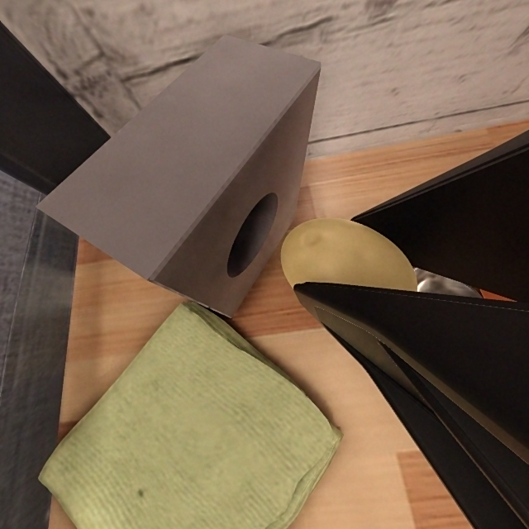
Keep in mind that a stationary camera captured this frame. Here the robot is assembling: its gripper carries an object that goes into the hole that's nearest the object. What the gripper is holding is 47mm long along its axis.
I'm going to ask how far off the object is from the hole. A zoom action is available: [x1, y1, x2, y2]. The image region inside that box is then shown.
[170, 70, 460, 360]
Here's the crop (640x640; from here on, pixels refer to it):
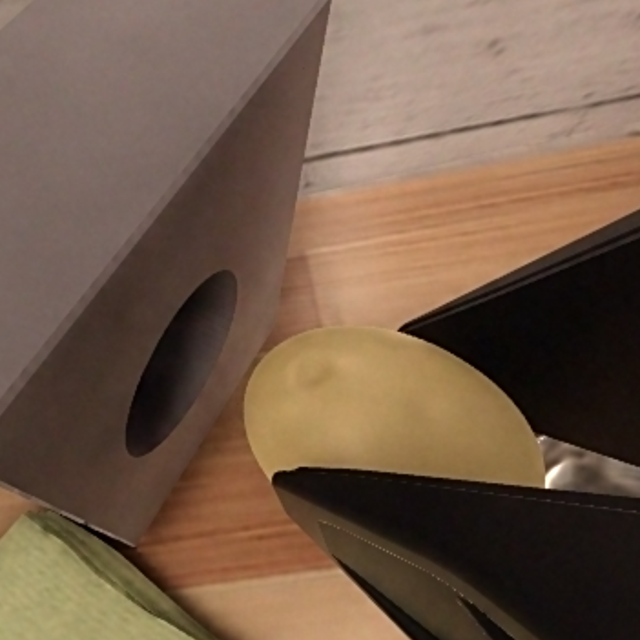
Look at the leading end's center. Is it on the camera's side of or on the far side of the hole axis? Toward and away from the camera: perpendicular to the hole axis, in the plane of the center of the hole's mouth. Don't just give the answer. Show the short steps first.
Leading end at (252, 373), hole at (186, 367)
Gap along the axis ≈ 11.5 mm
Pushed straight in, it lands at (190, 342)
Its miss has a component of 7.3 px towards the camera
Scale that way ≈ 1.88 px/mm
Offset = 7.3 / 1.88 = 3.9 mm
So: Camera's side
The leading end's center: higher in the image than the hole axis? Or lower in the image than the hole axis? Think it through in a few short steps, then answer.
Leading end at (252, 373), hole at (186, 367)
Gap along the axis ≈ 11.5 mm
Pushed straight in, it lands at (190, 342)
Its miss has a component of 24.5 px up in the image
Scale that way ≈ 5.96 px/mm
Offset = 24.5 / 5.96 = 4.1 mm
So: Higher
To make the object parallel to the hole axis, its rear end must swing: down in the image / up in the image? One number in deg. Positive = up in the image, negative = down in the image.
0
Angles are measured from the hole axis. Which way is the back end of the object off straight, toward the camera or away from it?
Away from the camera, by 10°.
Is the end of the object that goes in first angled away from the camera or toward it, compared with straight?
toward
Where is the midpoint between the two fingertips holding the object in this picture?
(338, 421)
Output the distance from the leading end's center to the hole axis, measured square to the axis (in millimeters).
5.7 mm
